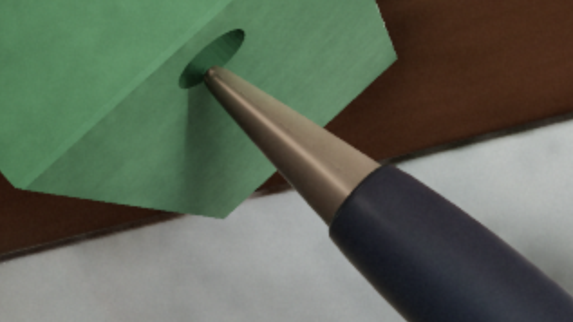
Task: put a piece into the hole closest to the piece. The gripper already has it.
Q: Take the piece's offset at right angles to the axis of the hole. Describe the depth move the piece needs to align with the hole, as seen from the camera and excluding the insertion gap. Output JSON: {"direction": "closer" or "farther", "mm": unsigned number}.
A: {"direction": "farther", "mm": 1}
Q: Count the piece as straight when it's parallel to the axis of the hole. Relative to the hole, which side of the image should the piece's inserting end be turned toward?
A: Right
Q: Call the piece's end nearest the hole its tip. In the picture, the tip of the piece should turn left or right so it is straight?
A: right
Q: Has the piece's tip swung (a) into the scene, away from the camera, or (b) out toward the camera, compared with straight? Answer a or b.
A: a
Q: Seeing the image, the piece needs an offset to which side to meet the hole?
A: The right
